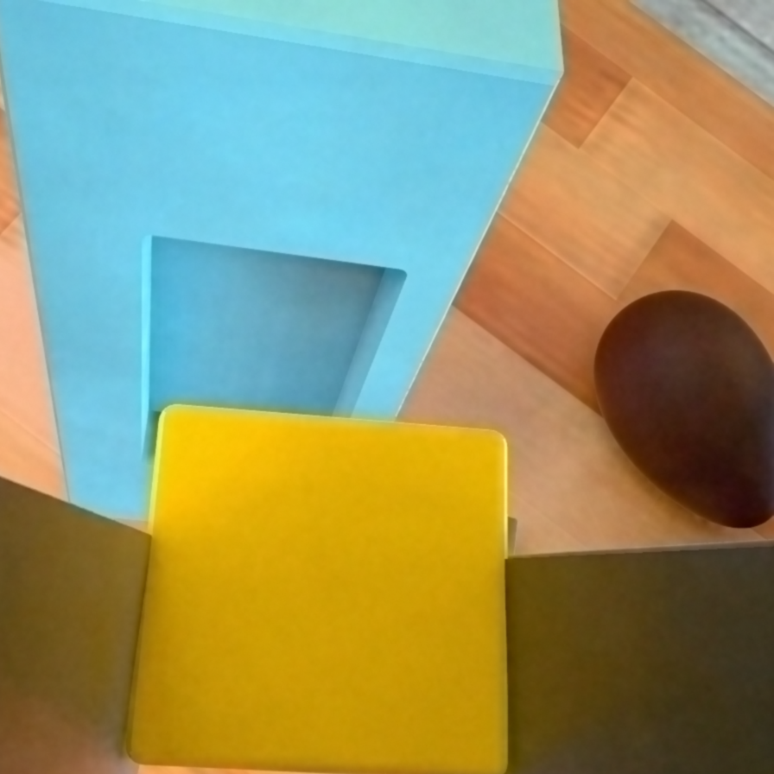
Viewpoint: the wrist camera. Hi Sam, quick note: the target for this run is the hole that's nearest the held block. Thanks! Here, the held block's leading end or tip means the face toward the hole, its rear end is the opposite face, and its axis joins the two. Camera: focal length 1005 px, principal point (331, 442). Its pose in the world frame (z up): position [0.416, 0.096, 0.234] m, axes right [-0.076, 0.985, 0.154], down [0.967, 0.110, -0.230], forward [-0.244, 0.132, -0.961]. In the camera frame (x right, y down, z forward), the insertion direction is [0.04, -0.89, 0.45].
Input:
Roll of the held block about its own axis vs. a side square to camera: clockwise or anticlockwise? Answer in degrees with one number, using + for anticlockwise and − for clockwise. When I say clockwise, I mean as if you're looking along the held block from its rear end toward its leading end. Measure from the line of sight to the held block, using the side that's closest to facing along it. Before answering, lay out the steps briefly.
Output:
Across its leading end, its midline runs from (173, 487) to (434, 506)
Square to the camera, that would run from (174, 489) to (436, 504)
So it's rolled about 4° clockwise
Final answer: -4
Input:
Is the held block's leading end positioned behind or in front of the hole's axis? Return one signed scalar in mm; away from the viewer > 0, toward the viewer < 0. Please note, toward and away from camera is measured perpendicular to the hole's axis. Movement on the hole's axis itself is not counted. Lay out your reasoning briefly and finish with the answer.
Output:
Leading end at (305, 497), hole at (251, 384)
Gap along the axis ≈ 28.0 mm
Pushed straight in, it lands at (317, 287)
Its miss has a component of 100.6 px toward the viewer
Scale that way ≈ 4.06 px/mm
Offset = 100.6 / 4.06 = 24.8 mm
Final answer: -24.8
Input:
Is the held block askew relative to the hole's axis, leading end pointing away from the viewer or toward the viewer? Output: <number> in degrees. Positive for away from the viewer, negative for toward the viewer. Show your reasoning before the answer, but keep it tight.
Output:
If it were straight, the held block would be seen about 66° from end-on
It's seen about 77° from end-on
Its rear end leans 77 - 66 = 11° away from the viewer, so its leading end points toward the viewer
Final answer: -11
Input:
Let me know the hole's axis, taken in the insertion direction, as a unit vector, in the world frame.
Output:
[-0.97, 0.00, -0.22]
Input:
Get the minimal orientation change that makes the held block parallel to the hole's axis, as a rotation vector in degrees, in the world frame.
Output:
[0, -10, -1]
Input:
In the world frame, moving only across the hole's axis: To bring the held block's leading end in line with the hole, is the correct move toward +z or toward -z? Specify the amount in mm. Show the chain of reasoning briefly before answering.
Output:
Move to the right ≈ -7.7 mm, along [-0.02, 1.00, 0.08]
Move away from the viewer ≈ 24.8 mm, along [0.22, 0.08, -0.97]
z: -7.7 × 0.08 + 24.8 × -0.97 = -24.7 mm
Final answer: -z, 24.7 mm
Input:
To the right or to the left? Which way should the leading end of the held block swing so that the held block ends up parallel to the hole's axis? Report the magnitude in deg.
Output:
0°
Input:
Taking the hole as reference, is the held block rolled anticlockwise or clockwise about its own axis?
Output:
Anticlockwise
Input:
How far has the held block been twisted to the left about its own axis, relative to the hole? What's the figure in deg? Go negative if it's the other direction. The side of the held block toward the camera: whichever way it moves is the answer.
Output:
3
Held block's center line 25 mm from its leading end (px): (292, 733)
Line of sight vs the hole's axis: 60°
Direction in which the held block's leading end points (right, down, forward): [0.05, -0.96, 0.29]
